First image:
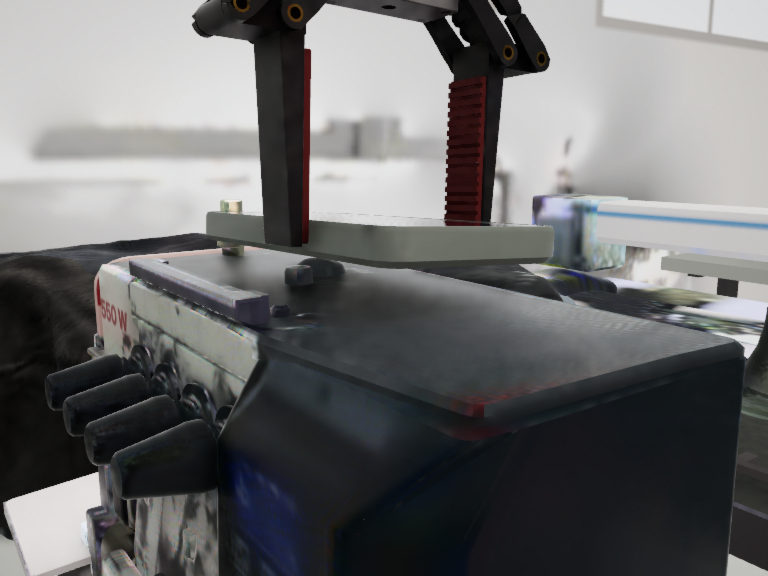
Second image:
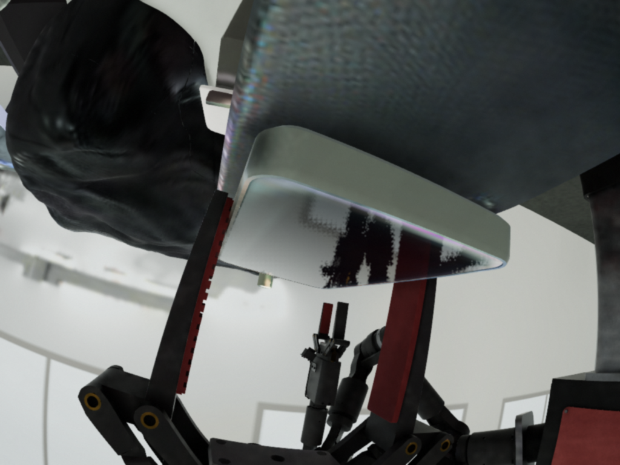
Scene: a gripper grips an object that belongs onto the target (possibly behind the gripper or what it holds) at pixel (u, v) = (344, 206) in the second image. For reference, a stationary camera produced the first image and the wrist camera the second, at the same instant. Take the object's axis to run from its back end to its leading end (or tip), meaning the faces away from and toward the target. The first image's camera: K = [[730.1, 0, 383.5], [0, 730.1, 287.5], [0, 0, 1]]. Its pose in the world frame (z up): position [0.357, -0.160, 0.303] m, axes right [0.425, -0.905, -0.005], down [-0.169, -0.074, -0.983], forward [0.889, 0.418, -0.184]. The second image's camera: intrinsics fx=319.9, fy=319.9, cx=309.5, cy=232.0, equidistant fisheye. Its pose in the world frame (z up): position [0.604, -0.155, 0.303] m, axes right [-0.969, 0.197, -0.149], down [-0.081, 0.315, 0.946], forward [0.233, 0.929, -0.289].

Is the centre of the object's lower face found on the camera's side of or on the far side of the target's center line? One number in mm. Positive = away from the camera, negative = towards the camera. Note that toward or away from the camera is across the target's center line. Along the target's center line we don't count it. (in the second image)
-0.3
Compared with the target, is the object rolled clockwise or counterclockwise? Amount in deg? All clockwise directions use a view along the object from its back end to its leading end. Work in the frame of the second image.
Clockwise, 1°
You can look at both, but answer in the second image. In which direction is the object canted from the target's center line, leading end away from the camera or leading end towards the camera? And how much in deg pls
Towards, 1°
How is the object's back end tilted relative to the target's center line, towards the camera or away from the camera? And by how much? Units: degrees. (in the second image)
Away, 1°
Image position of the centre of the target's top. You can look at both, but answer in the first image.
[338, 290]
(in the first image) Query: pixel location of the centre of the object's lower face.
[356, 249]
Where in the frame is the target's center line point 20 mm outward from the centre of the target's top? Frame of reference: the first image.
[338, 244]
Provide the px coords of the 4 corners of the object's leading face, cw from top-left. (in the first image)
[202, 239], [339, 237], [559, 263], [386, 270]
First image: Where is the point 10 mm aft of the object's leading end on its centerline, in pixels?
[357, 226]
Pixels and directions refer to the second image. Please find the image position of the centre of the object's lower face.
[314, 235]
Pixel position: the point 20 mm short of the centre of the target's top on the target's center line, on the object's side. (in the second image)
[339, 246]
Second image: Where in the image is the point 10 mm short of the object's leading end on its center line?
[310, 256]
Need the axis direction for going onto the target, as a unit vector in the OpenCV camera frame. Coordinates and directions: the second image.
[0.15, -0.95, 0.29]
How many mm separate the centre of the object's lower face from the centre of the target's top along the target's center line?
16.4 mm
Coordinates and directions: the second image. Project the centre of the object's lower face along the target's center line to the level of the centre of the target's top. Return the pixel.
[319, 203]
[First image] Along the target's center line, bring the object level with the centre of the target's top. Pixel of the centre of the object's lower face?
[357, 286]
